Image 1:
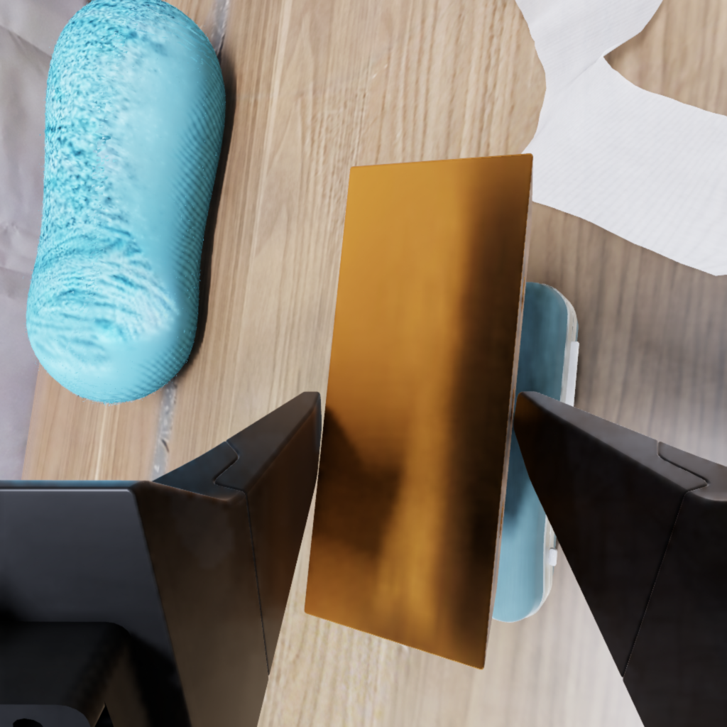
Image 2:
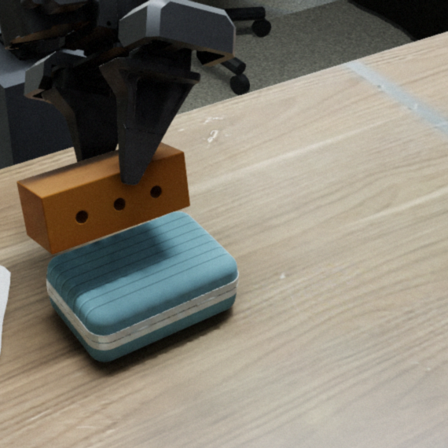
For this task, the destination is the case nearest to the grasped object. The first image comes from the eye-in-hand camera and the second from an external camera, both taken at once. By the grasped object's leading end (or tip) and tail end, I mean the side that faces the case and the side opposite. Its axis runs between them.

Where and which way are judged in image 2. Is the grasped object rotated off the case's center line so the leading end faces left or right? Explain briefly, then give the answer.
Leading end at (109, 220)
30 mm back along its center line: (102, 179)
If it were straight, that would be at (107, 184)
The difference has a component of 4.9 px left
At about 1.54 px/mm, that's 4.9 / 1.54 = 3.2 mm
Its tail end leans asin(3.2 / 30) = 6° that way, so its leading end points right
Final answer: right

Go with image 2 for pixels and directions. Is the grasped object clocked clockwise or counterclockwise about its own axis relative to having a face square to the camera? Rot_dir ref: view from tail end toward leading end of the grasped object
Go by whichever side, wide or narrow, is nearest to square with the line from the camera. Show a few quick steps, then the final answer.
Across its leading end, its midline runs from (38, 245) to (175, 198)
Square to the camera, that would run from (32, 232) to (186, 208)
So it's rolled about 24° counterclockwise
Final answer: counterclockwise

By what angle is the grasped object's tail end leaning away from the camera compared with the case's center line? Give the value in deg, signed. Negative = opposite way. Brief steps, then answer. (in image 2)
If it were straight, the grasped object would be seen about 52° from end-on
It's seen about 67° from end-on
Its tail end leans 67 - 52 = 15° farther from the camera, so its leading end points closer to the camera
Final answer: 15

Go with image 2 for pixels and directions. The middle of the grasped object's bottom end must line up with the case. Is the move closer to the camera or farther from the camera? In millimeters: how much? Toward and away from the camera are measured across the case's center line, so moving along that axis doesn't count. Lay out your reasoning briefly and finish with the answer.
Image 2: leading end at (109, 220), case at (141, 259)
Image 1: leading end at (443, 395), case at (431, 433)
Let g be the gap along the axis, d the offset away from image 2's camera, and s the offset to the right in image 2
s ≈ -21.2 mm
In image 2 it looks 26.2 mm out along the axis: 0.76 g + 0.64 d + 0.01 s = 26.2
In image 1 it looks -4.5 mm out along the axis: 0.45 g - 0.67 d + 0.59 s = -4.5
Solving: g = 28.6 mm, d = 7.3 mm
Final answer: closer, 7.3 mm

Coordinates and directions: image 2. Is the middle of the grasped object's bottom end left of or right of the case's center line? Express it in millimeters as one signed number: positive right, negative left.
-21.2

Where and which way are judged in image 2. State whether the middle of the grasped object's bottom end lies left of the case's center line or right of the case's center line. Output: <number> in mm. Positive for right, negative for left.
-21.2

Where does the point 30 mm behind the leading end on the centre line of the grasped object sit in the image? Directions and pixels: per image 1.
(420, 396)

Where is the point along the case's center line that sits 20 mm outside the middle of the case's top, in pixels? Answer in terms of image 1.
(404, 435)

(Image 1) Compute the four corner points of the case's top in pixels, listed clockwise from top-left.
(371, 293), (544, 288), (511, 618), (341, 549)

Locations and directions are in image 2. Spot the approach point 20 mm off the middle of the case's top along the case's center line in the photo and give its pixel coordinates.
(141, 236)

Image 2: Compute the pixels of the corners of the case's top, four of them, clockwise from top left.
(49, 258), (180, 208), (236, 261), (97, 318)

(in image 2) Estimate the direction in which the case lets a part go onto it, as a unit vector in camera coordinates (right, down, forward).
[0.03, 0.79, 0.62]

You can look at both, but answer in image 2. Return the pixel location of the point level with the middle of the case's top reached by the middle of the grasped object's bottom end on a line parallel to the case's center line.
(110, 253)

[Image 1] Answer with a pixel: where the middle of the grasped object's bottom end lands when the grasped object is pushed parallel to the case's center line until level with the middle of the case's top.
(478, 398)

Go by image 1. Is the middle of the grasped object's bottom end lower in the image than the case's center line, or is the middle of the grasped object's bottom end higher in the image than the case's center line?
higher

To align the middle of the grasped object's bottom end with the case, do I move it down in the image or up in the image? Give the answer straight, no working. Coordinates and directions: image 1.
down
